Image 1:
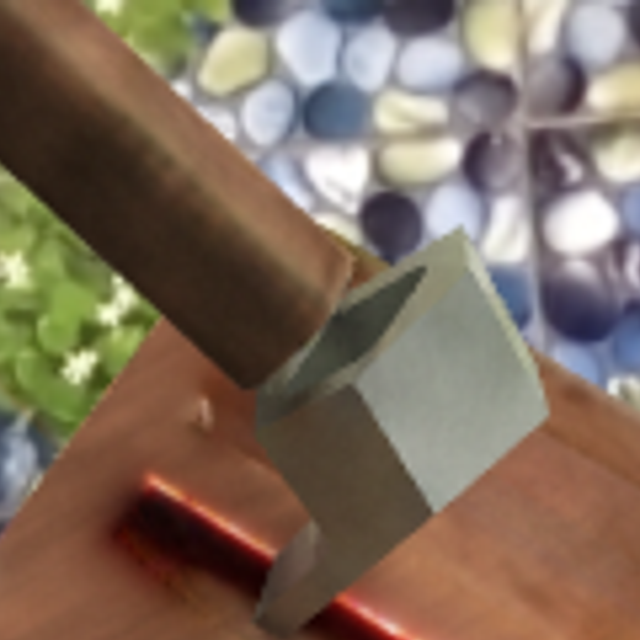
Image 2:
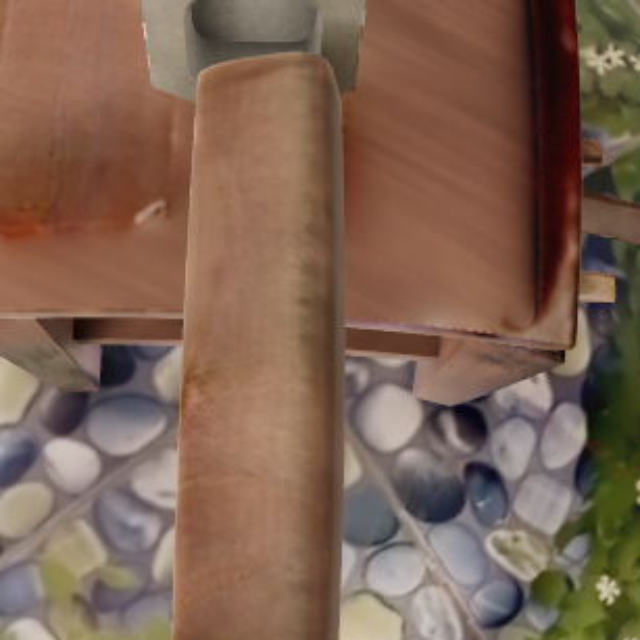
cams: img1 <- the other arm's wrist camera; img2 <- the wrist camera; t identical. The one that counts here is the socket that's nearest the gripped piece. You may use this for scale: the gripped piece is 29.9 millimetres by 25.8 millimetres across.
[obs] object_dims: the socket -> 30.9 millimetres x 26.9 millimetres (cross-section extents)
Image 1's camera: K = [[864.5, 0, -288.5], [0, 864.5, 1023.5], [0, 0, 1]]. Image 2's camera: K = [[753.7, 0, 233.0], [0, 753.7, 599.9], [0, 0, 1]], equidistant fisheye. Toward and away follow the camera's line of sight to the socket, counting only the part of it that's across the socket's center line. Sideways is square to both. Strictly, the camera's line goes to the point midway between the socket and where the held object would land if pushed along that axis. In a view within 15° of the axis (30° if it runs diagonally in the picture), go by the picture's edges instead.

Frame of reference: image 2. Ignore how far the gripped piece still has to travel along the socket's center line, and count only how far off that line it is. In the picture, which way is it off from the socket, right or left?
right
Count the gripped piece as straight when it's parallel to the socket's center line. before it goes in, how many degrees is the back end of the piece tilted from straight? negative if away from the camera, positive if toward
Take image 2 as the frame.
-13°
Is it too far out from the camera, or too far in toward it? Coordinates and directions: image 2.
Too far out from the camera, 6.1 mm.
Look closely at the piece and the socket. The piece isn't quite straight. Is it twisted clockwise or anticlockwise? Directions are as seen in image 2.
anticlockwise
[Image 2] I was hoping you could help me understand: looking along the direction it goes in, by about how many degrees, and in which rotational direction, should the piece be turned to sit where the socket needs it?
15° clockwise
